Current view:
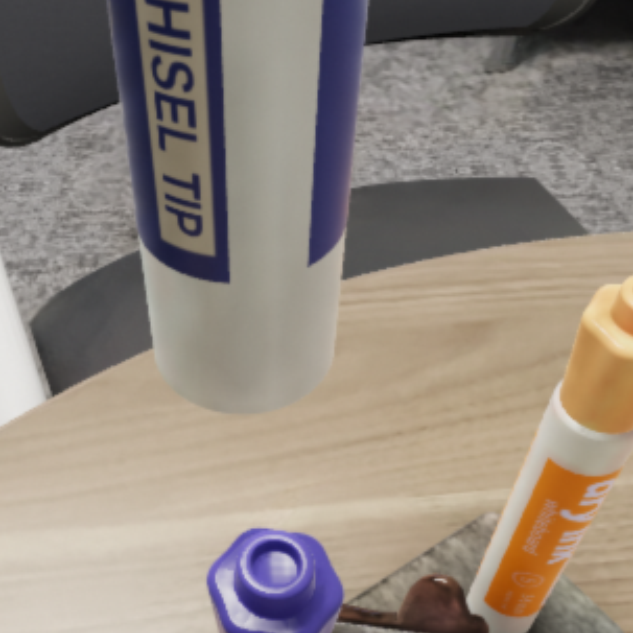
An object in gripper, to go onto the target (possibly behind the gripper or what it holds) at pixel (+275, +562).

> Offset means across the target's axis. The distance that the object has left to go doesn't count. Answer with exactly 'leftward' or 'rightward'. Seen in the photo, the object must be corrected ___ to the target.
rightward
